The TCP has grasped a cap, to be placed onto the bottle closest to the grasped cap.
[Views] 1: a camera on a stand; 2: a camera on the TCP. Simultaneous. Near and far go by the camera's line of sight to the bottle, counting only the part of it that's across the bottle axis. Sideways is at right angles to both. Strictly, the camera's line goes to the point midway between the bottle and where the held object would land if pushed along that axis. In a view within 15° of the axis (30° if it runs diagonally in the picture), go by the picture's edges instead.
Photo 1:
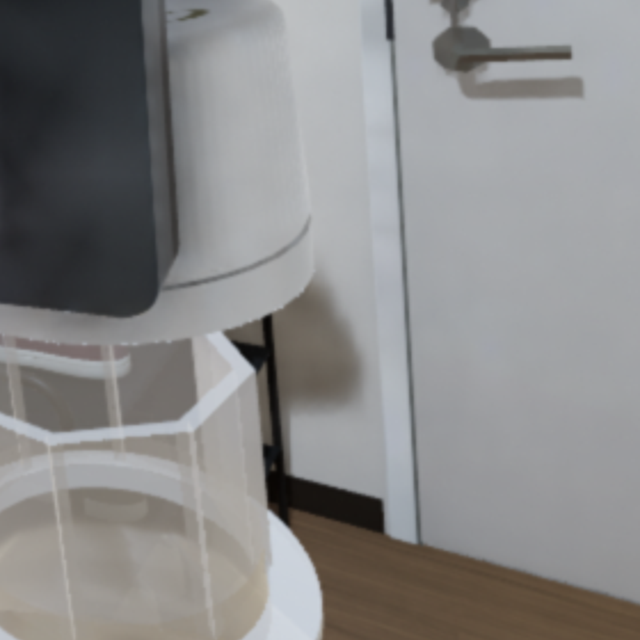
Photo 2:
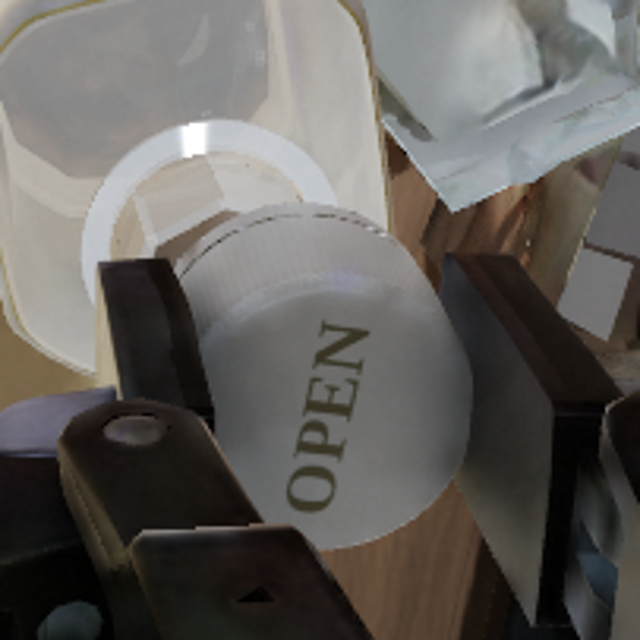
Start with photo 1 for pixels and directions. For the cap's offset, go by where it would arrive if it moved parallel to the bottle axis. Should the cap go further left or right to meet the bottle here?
left
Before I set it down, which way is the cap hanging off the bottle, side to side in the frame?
Right
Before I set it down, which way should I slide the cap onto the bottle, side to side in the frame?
Left
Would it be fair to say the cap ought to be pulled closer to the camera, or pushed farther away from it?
pulled
